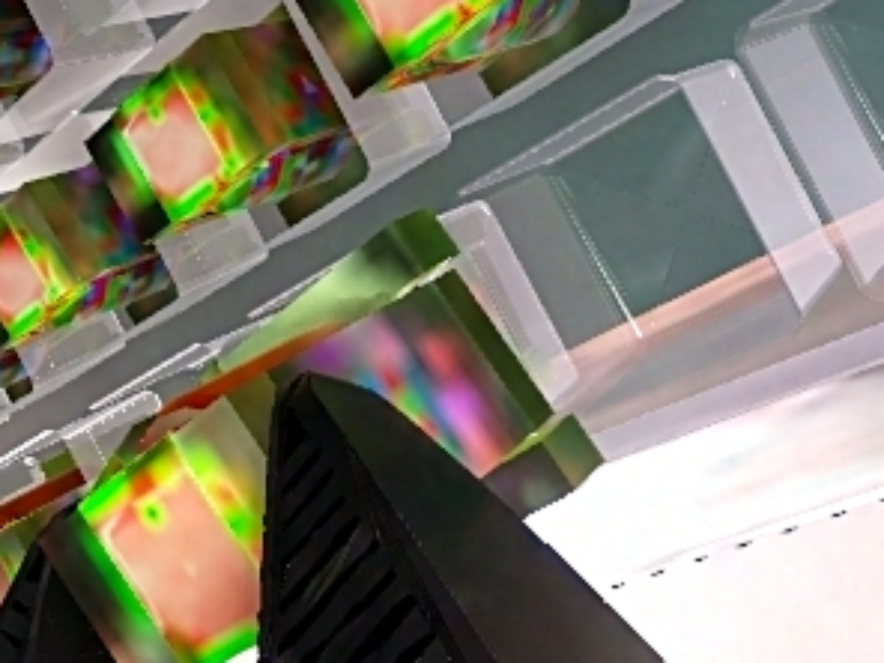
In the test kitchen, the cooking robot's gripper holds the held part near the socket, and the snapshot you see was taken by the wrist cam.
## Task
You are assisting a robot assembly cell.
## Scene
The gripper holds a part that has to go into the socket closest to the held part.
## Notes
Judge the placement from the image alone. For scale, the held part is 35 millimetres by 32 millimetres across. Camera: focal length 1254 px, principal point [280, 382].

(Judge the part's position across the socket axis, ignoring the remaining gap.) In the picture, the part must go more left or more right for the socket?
More right

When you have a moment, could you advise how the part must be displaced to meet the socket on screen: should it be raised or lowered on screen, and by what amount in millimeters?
Raised, 6.8 mm

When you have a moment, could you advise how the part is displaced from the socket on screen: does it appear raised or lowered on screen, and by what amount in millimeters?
Lowered, 6.8 mm

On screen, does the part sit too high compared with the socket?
No

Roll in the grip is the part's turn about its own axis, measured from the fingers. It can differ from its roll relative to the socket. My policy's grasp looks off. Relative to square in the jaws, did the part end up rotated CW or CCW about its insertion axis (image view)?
CCW

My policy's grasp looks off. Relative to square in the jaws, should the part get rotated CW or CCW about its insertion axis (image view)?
CW

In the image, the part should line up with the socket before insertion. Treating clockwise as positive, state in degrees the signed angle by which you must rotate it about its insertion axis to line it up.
+7°
